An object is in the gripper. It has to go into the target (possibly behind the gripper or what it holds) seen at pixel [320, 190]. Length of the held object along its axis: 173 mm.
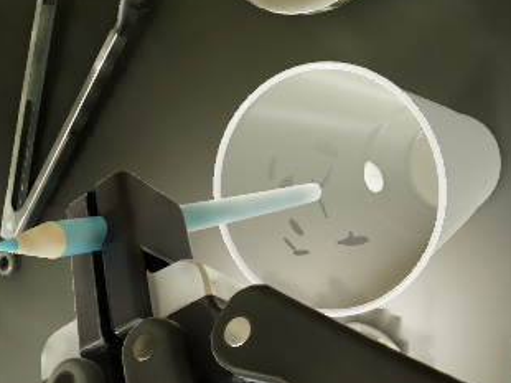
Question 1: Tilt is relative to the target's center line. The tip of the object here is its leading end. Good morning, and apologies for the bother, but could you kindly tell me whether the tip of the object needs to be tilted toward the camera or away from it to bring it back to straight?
Toward
